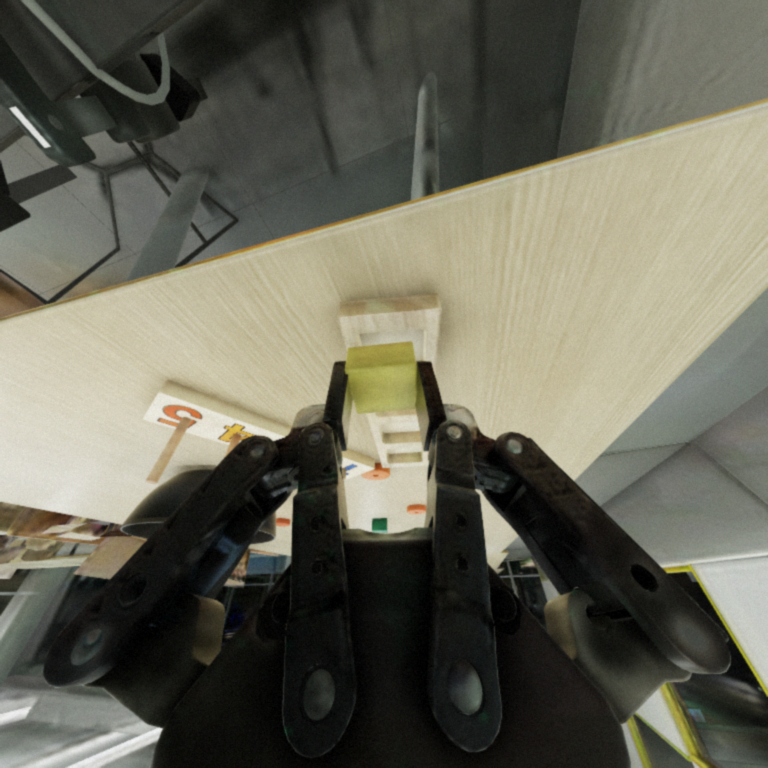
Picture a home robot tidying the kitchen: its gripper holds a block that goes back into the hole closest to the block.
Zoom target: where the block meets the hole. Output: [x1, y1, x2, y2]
[270, 230, 440, 400]
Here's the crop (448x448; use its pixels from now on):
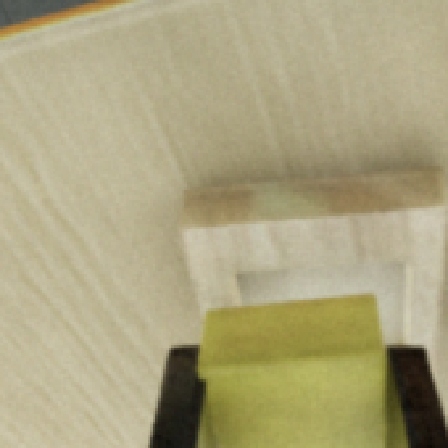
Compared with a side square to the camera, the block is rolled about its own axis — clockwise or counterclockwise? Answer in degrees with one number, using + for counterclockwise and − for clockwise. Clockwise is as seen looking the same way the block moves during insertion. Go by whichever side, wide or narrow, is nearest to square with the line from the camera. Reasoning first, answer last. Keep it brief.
Across its leading end, its midline runs from (219, 370) to (378, 354)
Square to the camera, that would run from (218, 364) to (378, 360)
So it's rolled about 6° counterclockwise
Answer: 6
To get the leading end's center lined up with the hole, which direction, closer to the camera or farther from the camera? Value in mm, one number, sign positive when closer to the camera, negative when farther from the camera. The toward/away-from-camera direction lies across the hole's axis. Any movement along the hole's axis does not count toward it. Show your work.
Leading end at (298, 362), hole at (324, 331)
Gap along the axis ≈ 21.8 mm
Pushed straight in, it lands at (297, 286)
Its miss has a component of 45.7 px closer to the camera
Scale that way ≈ 3.28 px/mm
Offset = 45.7 / 3.28 = 13.9 mm
Answer: -13.9
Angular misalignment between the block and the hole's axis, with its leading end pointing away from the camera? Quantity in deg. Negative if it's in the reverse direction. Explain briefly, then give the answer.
Leading end at (298, 362)
10 mm back along its center line: (299, 398)
If it were straight, that would be at (299, 402)
The difference has a component of 3.9 px closer to the camera
At about 3.38 px/mm, that's 3.9 / 3.38 = 1.2 mm
Its tail end leans asin(1.2 / 10) = 7° that way, so its leading end points farther from the camera
Answer: 7
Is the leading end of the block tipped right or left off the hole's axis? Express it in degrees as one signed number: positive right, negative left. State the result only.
0
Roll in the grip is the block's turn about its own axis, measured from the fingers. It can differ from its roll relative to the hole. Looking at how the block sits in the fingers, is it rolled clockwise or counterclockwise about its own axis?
counterclockwise
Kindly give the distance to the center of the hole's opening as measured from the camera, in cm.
16.0 cm
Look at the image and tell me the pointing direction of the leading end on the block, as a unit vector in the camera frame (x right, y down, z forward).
[-0.02, -0.71, 0.71]
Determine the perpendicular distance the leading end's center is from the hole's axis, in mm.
15.1 mm
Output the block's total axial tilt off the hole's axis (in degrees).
7°
